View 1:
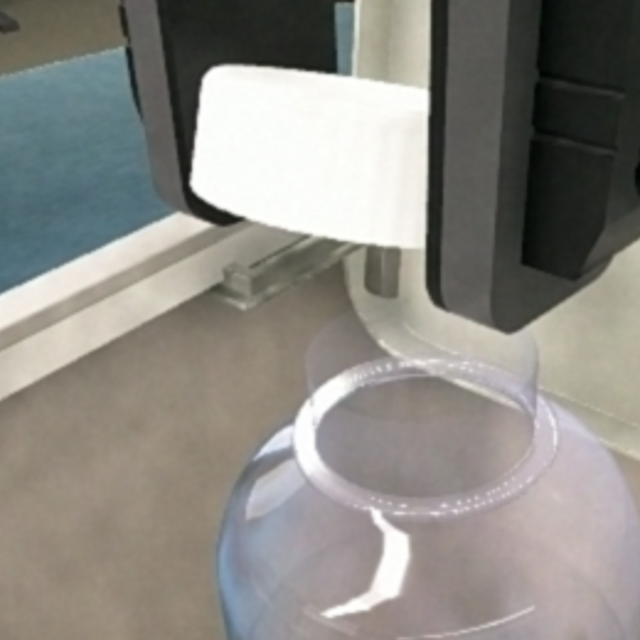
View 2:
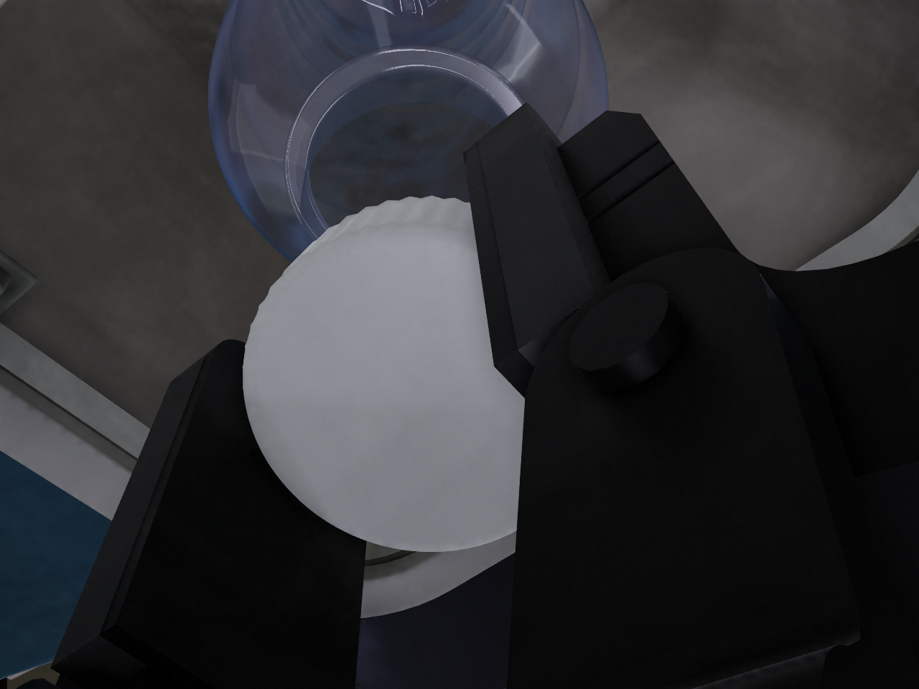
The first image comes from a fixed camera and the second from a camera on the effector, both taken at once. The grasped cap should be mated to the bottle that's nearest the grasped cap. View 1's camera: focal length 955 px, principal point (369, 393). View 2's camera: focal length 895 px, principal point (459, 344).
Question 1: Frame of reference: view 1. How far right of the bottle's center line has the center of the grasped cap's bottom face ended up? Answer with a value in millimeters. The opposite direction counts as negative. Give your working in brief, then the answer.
Leading end at (355, 207), bottle at (423, 423)
Gap along the axis ≈ 28.1 mm
Pushed straight on, it lands at (373, 434)
Its miss has a component of 50.5 px left
Scale that way ≈ 8.71 px/mm
Offset = 50.5 / 8.71 = 5.8 mm
Final answer: -5.8
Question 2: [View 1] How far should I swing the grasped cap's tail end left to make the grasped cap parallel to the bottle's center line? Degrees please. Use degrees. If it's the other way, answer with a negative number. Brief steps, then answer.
Leading end at (355, 207)
10 mm back along its center line: (370, 101)
If it were straight, that would be at (346, 105)
The difference has a component of 23.5 px right
At about 10.83 px/mm, that's 23.5 / 10.83 = 2.2 mm
Its tail end leans asin(2.2 / 10) = 13° that way, so its leading end points left
Final answer: 13
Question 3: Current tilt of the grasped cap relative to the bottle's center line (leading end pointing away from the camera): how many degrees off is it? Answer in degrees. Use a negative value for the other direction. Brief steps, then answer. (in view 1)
If it were straight, the grasped cap would be seen about 66° from end-on
It's seen about 79° from end-on
Its tail end leans 79 - 66 = 13° away from the camera, so its leading end points toward the camera
Final answer: -13
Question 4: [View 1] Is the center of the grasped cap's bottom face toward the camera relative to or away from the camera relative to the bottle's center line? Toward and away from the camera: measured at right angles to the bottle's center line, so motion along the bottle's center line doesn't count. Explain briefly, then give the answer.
View 1: leading end at (355, 207), bottle at (423, 423)
View 2: leading end at (433, 357), bottle at (415, 176)
Let g be the gap along the axis, d the offset away from view 1's camera, and s the offset to the right in view 1
s ≈ -5.8 mm
In view 1 it looks 21.3 mm out along the axis: 0.8 g + 0.61 d + 0.02 s = 21.3
In view 2 it looks 0.3 mm across the axis (right is positive): -0.98 d + 0.21 s = 0.3
Solving: g = 28.0 mm, d = -1.5 mm
Final answer: toward
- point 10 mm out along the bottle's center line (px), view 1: (420, 351)
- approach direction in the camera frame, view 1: [0.07, 0.81, 0.58]
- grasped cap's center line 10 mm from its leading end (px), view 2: (416, 399)
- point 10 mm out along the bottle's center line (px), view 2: (418, 215)
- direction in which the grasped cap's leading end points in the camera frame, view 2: [0.12, -0.35, 0.93]
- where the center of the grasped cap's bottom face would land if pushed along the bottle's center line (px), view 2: (421, 221)
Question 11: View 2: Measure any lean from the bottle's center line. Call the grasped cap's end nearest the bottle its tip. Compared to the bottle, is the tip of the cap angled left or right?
Right.
